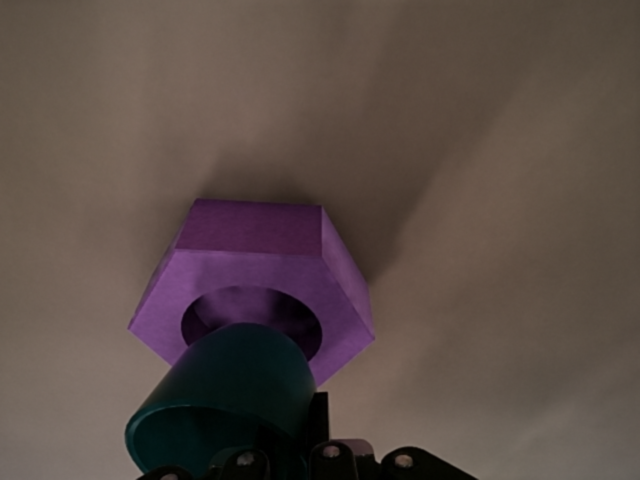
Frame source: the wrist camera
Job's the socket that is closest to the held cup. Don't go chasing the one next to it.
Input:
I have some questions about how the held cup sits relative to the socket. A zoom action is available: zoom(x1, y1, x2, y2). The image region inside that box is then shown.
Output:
zoom(110, 170, 420, 480)
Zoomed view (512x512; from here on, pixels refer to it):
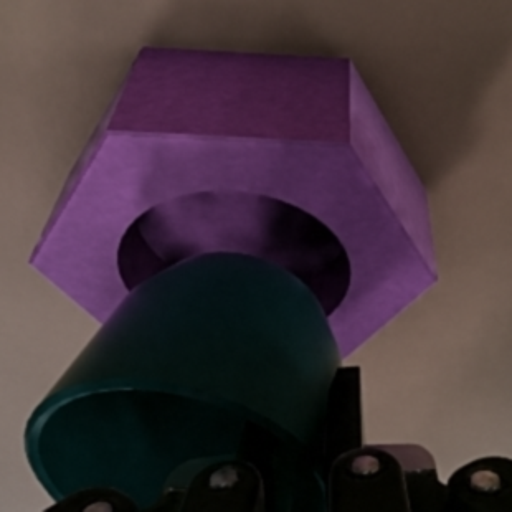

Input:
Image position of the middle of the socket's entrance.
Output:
(235, 273)

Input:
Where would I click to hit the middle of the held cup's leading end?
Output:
(241, 316)

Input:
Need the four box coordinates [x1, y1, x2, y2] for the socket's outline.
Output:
[117, 191, 350, 340]

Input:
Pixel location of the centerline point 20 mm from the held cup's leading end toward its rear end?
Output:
(217, 383)

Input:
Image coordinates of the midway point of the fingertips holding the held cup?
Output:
(316, 410)

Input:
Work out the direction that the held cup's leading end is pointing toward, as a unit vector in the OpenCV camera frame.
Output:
[0.14, -0.52, 0.84]

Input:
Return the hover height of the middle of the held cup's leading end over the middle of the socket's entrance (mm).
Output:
5.8 mm

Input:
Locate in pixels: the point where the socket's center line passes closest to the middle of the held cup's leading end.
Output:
(232, 292)

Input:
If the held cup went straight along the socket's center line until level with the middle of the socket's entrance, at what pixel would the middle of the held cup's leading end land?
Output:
(243, 298)

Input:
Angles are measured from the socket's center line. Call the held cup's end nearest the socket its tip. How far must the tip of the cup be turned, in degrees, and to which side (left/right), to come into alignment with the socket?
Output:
9 degrees, left

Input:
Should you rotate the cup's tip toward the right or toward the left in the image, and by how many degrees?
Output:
Toward the left, 9°

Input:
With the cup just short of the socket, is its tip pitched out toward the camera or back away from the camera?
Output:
Back away from the camera

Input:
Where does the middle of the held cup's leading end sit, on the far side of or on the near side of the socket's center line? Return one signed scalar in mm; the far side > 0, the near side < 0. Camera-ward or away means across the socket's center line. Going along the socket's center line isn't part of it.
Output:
9.4
